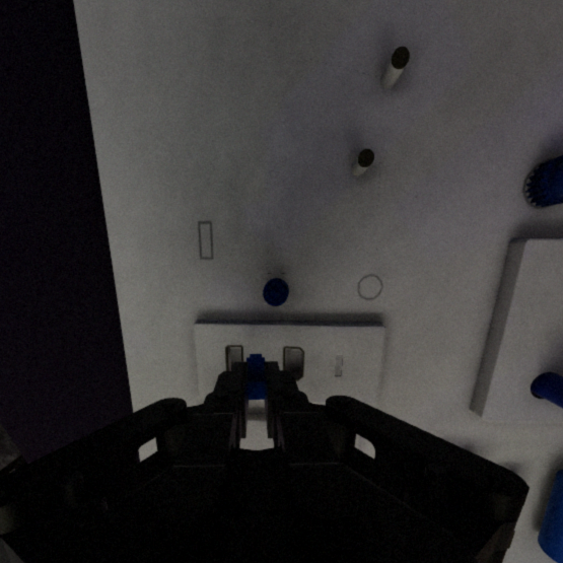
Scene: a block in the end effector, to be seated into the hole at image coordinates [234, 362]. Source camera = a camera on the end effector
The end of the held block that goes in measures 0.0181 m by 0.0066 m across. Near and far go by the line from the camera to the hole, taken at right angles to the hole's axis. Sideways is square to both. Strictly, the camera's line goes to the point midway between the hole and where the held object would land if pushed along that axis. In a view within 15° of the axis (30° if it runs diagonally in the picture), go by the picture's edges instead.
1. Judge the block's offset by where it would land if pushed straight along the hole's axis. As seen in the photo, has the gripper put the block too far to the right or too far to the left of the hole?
It has put it too far to the right.
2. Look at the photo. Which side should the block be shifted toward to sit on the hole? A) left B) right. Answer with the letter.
A
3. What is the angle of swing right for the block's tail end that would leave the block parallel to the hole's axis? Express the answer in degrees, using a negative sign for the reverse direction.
-6.8
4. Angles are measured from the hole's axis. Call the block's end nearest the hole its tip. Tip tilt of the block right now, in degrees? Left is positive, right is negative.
+6.8°
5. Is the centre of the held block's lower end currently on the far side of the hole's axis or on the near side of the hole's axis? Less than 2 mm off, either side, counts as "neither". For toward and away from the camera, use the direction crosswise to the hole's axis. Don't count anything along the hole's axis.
Near side
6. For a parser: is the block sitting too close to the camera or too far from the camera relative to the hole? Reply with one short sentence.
It is too close to the camera.
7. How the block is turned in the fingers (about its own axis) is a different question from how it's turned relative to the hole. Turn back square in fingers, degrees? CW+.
+3.4°
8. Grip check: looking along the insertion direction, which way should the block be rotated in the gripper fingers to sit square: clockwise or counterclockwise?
Clockwise
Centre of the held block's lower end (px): (256, 368)
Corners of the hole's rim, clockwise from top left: (227, 346), (241, 346), (242, 377), (228, 377)
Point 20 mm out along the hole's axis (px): (229, 373)
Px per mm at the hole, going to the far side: 1.5
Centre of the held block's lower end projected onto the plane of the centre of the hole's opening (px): (259, 356)
